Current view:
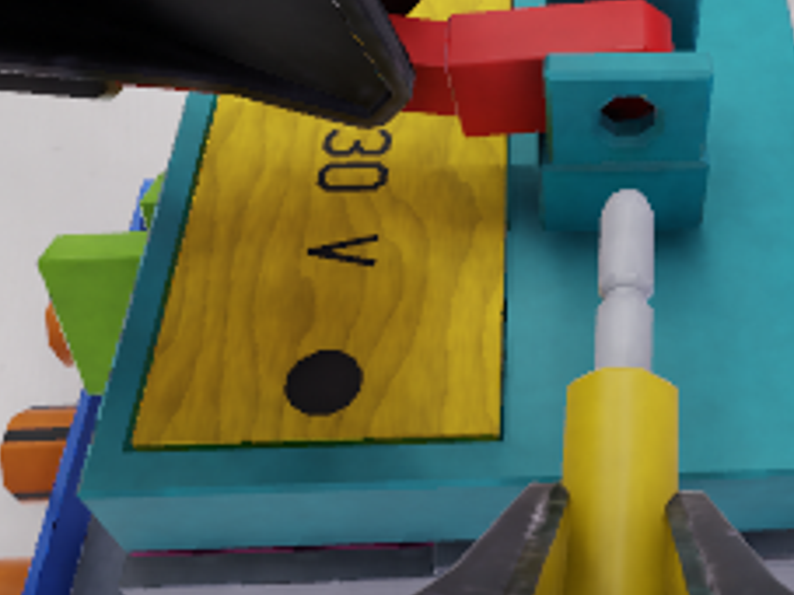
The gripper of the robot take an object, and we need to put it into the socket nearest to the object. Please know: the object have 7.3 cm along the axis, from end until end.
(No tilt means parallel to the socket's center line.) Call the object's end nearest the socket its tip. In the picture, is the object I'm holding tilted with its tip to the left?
No
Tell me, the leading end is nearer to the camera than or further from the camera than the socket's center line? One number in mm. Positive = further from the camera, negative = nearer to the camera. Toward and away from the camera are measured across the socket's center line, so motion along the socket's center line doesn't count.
-4.6
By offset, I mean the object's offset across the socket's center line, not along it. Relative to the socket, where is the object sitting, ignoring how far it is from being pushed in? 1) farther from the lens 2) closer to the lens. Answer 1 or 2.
2
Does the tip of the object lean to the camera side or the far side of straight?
It leans to the camera side, by 3°.
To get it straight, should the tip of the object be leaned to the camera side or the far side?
Lean it 3° to the far side.
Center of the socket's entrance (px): (628, 121)
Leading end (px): (628, 198)
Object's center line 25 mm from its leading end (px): (624, 336)
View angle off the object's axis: 53°
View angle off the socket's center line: 46°
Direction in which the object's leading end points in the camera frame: [0.02, -0.83, 0.56]
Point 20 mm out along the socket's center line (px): (632, 212)
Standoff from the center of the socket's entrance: 21.0 mm
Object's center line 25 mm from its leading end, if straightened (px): (633, 332)
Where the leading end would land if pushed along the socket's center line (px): (624, 102)
